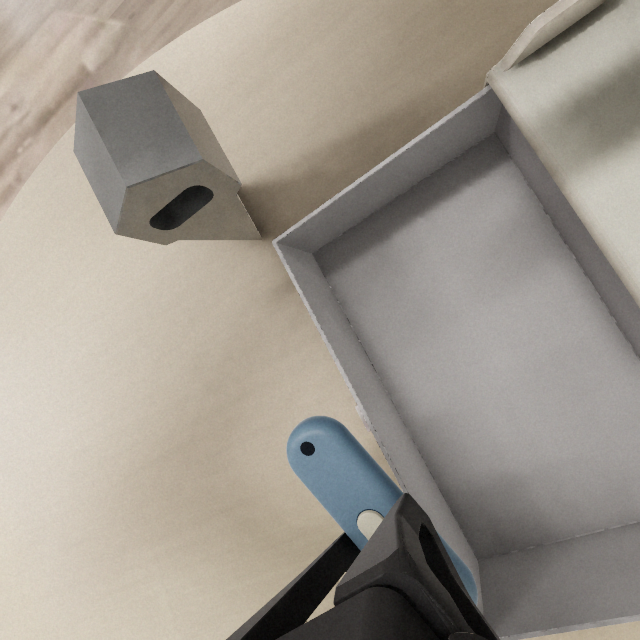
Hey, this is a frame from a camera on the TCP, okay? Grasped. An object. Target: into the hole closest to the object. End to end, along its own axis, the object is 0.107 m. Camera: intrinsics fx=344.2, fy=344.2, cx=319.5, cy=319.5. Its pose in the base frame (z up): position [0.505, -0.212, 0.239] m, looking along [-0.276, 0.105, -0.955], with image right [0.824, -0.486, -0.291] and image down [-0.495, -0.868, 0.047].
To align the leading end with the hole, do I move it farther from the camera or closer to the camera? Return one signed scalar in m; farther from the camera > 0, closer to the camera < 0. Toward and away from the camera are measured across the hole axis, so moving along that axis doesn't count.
0.0135

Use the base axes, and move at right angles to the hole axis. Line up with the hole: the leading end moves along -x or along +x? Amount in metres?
-x, 0.0068 m

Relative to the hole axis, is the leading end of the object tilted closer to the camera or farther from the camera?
Closer

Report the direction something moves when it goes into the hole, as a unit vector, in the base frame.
[0.00, 1.00, 0.00]

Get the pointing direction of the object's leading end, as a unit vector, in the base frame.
[-0.18, 0.98, 0.13]

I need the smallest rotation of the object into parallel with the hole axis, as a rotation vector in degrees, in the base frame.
[-7, 0, -10]
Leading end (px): (298, 424)
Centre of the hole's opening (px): (181, 209)
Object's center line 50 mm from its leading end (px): (374, 512)
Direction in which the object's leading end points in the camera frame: [-0.66, -0.75, 0.03]
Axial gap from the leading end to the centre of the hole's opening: 0.1212 m
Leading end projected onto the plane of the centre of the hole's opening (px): (175, 194)
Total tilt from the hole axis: 13°
